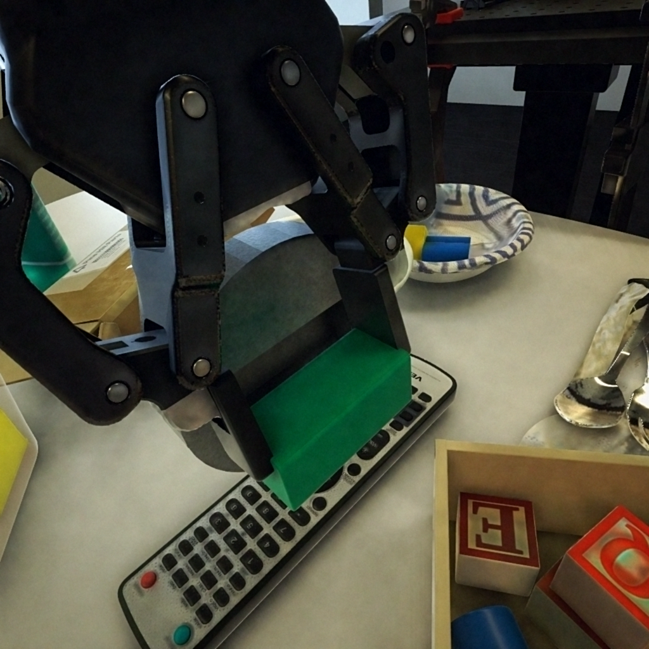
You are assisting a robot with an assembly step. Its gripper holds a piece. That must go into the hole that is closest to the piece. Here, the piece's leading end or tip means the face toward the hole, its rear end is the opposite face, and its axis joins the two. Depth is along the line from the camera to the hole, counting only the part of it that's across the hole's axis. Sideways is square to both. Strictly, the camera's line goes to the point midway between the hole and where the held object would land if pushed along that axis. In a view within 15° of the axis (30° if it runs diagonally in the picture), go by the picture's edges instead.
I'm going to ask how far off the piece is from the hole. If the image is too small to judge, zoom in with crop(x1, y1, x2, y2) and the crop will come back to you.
crop(70, 140, 440, 510)
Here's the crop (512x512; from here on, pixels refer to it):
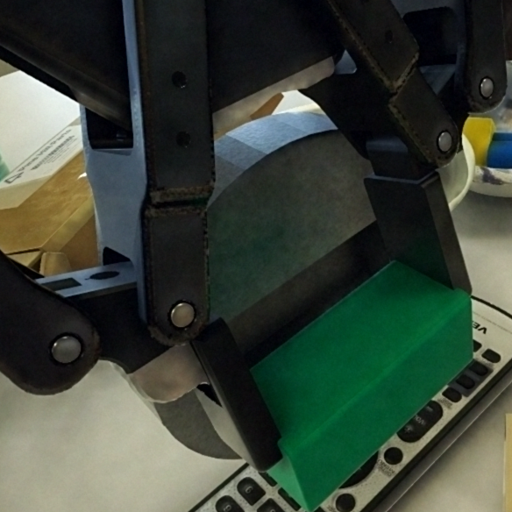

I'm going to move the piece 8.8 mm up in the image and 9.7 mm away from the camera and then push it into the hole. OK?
Yes. It's already straight, so go ahead.

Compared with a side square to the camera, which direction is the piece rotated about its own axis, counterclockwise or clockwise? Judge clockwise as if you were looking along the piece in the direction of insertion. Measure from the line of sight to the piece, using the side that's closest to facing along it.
Clockwise

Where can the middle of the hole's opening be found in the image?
x=315, y=305

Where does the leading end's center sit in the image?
x=322, y=349

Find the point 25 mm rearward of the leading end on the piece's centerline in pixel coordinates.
x=390, y=398

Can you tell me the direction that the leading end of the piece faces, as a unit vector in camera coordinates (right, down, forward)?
[-0.69, -0.38, 0.62]

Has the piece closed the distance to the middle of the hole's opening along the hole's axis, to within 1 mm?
No

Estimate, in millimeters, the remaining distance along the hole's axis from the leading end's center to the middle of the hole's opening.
18.4 mm

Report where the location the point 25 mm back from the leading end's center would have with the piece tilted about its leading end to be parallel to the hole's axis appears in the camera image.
x=390, y=399

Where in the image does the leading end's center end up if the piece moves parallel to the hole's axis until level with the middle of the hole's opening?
x=280, y=317

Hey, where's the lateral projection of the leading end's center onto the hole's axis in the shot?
x=357, y=334

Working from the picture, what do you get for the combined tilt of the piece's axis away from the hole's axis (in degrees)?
0.8°
